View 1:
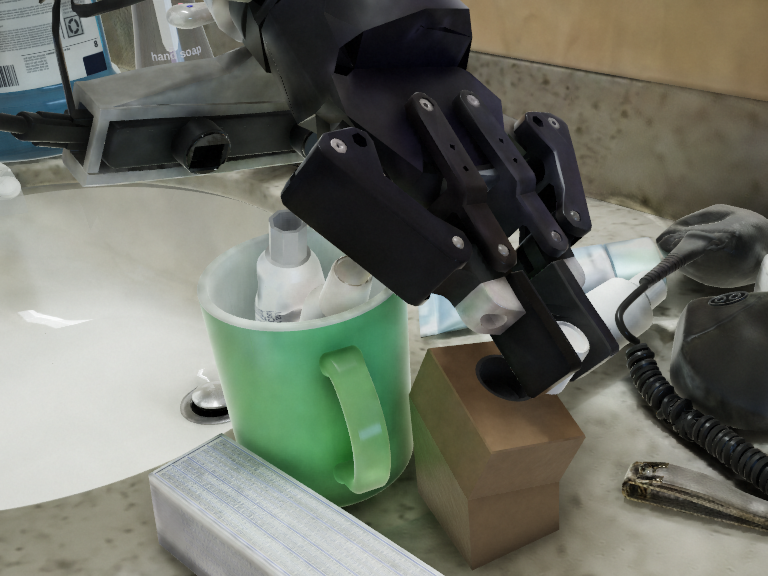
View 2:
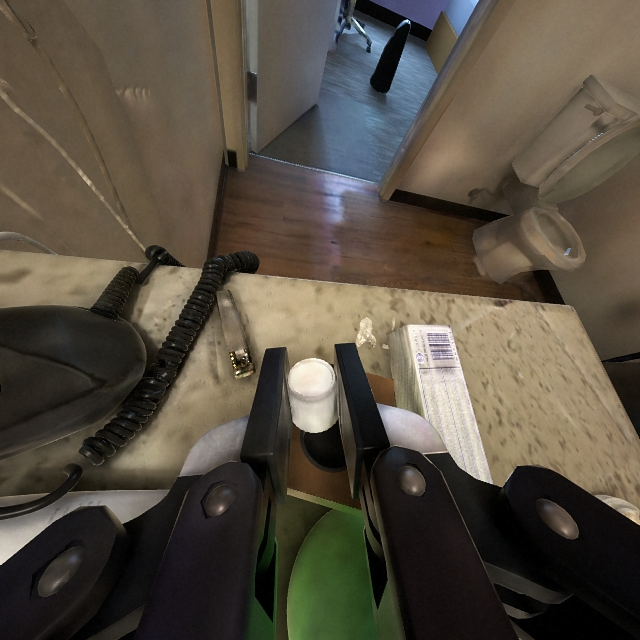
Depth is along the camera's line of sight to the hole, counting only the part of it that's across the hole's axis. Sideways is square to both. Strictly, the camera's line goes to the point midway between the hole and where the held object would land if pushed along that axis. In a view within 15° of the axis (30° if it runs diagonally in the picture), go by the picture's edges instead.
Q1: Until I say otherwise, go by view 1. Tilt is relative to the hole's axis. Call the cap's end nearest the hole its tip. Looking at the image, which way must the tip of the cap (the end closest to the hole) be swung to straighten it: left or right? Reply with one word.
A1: right
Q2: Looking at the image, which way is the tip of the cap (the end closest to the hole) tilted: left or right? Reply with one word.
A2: left
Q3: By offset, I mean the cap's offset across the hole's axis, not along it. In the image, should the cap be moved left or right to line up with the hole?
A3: Left
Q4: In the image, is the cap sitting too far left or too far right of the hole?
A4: Right
